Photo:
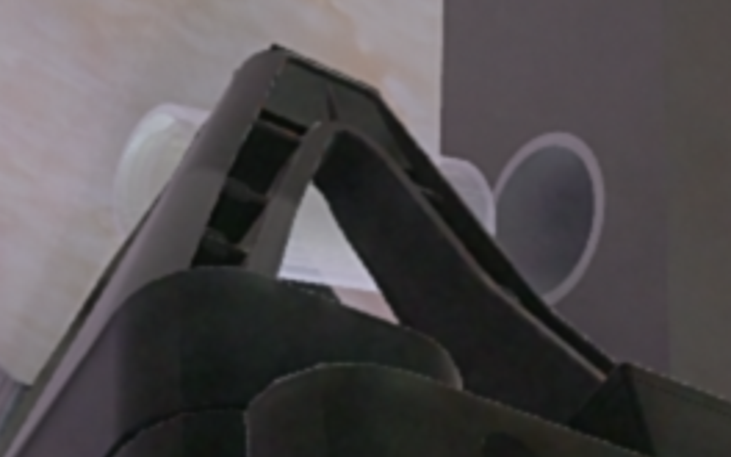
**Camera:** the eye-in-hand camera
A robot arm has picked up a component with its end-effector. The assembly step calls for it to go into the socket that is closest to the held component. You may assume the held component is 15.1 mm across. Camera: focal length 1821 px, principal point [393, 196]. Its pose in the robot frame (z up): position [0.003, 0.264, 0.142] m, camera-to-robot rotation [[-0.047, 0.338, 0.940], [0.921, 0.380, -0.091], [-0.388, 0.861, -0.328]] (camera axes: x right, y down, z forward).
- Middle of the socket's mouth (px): [541, 221]
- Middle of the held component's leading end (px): [447, 230]
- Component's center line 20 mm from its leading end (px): [295, 205]
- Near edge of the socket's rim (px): [590, 234]

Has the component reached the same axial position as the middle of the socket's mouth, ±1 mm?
No
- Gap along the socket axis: 14 mm
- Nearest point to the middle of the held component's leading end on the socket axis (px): [444, 193]
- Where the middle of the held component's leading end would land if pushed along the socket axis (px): [545, 256]
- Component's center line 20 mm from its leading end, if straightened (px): [291, 188]

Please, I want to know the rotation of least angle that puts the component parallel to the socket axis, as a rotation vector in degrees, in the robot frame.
[5, -2, 3]

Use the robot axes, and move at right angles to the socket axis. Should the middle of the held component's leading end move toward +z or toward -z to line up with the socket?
-z

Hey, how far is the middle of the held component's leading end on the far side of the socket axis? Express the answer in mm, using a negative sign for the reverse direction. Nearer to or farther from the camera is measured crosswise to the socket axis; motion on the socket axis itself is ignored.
-2

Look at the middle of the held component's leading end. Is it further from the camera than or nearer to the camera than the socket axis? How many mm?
2 mm nearer

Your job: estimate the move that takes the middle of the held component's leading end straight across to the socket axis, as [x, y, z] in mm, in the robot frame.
[0.6, -1.9, -3.8]

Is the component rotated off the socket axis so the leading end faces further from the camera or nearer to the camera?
Further

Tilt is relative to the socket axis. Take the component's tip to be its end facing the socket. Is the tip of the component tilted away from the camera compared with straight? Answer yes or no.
yes

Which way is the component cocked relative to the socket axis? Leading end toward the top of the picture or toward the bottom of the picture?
Up

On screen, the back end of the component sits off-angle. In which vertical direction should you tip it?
Up
